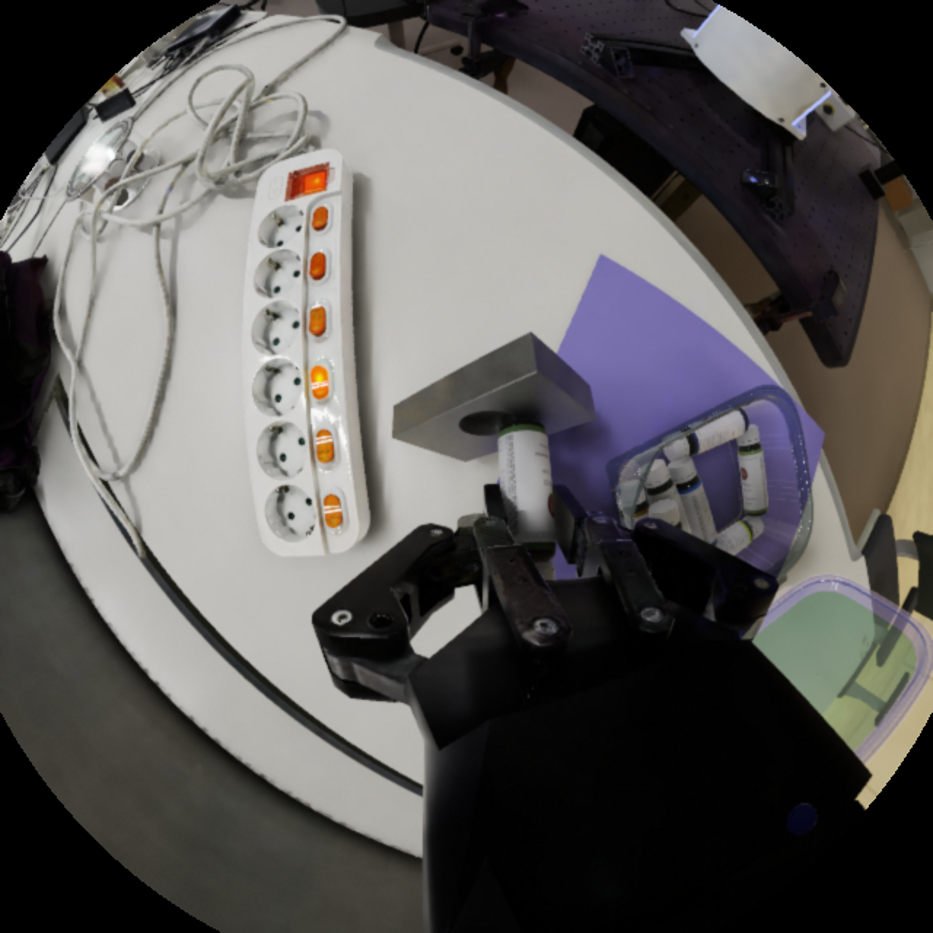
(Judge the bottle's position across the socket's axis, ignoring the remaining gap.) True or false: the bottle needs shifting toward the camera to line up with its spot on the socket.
True
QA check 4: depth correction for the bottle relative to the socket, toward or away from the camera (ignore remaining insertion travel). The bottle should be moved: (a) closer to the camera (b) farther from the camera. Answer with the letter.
a
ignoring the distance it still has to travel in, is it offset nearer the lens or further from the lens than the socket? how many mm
further from the lens, 2.9 mm
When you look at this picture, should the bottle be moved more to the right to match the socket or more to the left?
left
